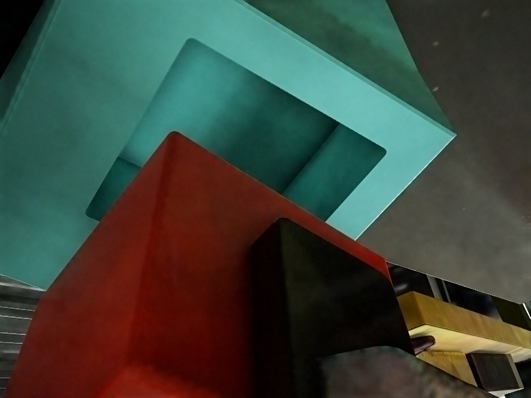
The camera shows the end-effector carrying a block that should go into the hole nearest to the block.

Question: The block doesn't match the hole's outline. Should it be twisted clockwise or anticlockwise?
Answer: anticlockwise
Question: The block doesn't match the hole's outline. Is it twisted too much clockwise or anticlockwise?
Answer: clockwise
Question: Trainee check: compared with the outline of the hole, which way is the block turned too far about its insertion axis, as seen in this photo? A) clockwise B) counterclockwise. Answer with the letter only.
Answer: A
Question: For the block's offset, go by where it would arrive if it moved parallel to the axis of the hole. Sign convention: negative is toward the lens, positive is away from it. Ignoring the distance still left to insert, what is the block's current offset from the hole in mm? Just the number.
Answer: 4.4
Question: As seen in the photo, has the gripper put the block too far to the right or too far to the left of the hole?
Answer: It has put it too far to the left.
